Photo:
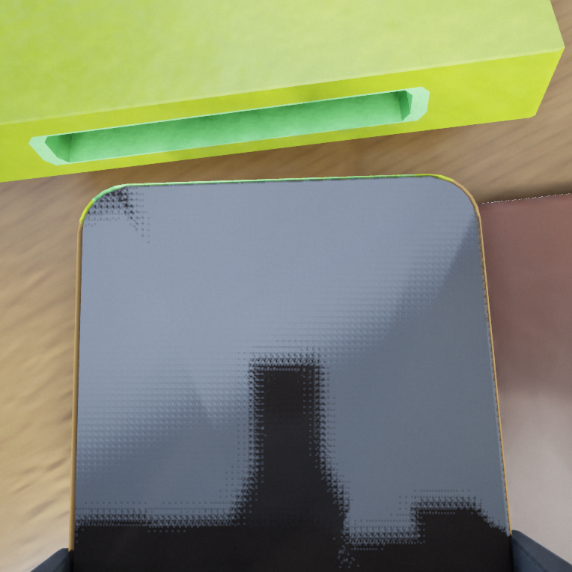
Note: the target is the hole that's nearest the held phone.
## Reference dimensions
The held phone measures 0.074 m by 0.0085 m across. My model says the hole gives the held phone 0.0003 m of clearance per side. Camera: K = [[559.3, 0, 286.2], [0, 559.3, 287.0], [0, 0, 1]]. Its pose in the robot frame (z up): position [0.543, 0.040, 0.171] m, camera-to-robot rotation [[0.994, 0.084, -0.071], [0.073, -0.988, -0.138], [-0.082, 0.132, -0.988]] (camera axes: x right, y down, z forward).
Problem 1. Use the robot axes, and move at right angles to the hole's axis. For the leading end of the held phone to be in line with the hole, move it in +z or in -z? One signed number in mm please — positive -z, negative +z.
0.5
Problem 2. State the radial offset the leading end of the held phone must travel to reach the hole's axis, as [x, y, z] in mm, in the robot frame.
[-9.9, -2.1, -0.5]
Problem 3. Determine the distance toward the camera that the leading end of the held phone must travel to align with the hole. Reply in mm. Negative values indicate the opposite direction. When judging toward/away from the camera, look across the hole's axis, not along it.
-2.2
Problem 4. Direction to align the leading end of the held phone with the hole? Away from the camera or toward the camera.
Away
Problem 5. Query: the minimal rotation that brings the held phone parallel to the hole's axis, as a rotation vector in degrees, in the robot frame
[-12, -1, 2]
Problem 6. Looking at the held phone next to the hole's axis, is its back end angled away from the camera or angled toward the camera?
Away
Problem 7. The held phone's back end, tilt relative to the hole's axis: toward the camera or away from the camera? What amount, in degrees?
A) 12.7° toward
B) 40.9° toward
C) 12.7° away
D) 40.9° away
C
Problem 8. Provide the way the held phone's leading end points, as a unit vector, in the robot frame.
[-0.13, 0.95, -0.29]
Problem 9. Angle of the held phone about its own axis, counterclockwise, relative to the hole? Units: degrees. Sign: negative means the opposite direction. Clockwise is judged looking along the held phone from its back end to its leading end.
-6.7
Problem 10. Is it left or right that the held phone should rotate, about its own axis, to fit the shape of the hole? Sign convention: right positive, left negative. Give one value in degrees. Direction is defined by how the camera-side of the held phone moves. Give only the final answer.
-6.7
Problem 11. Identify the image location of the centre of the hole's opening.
(225, 128)
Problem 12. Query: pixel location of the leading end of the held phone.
(278, 184)
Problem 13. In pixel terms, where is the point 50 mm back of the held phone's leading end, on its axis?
(287, 455)
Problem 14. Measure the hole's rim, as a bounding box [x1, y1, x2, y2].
[45, 93, 412, 160]
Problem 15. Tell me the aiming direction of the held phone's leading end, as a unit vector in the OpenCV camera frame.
[-0.04, -0.98, 0.17]
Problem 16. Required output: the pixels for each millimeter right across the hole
4.9
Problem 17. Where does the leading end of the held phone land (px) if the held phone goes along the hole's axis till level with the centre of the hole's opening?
(274, 120)
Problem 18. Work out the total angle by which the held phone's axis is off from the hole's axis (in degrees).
12.7°
